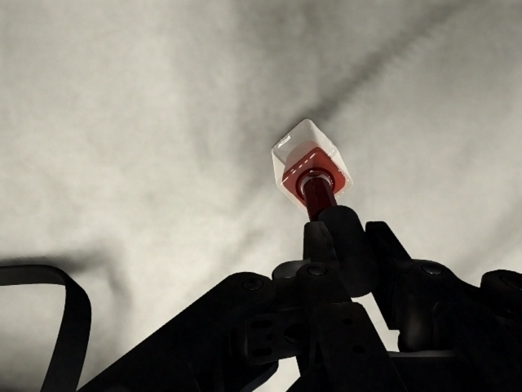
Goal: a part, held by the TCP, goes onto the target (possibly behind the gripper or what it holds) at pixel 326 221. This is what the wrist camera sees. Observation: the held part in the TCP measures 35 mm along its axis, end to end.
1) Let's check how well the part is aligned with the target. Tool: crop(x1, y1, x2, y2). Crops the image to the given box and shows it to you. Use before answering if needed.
crop(290, 190, 410, 310)
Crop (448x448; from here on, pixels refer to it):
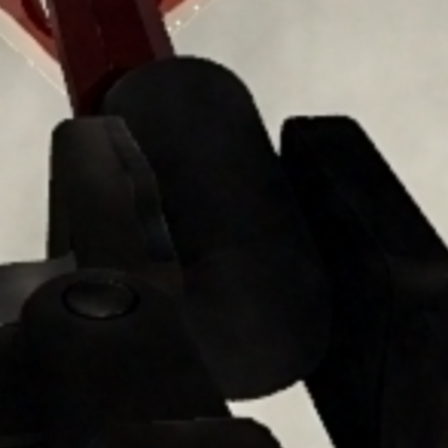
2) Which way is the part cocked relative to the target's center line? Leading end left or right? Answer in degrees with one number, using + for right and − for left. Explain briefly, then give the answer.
Leading end at [175, 125]
30 mm back along its center line: [232, 296]
If it were straight, that would be at [235, 300]
The difference has a component of 1.6 px left
At about 11.41 px/mm, that's 1.6 / 11.41 = 0.1 mm
Its rear end leans asin(0.1 / 30) = 0° that way
=> 0
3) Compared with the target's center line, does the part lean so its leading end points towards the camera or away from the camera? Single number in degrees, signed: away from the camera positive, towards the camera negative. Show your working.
If it were straight, the part would be seen about 33° from end-on
It's seen about 32° from end-on
Its rear end leans 33 - 32 = 1° towards the camera, so its leading end points away from the camera
=> 1
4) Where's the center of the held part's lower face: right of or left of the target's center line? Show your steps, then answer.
Leading end at [175, 125], target at [133, 115]
Gap along the axis ≈ 4.3 mm
Pushed straight on, it lands at [168, 104]
Its miss has a component of 36.2 px right
Scale that way ≈ 9.5 px/mm
Offset = 36.2 / 9.5 = 3.8 mm
=> right
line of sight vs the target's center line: 32°
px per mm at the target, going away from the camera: 8.0
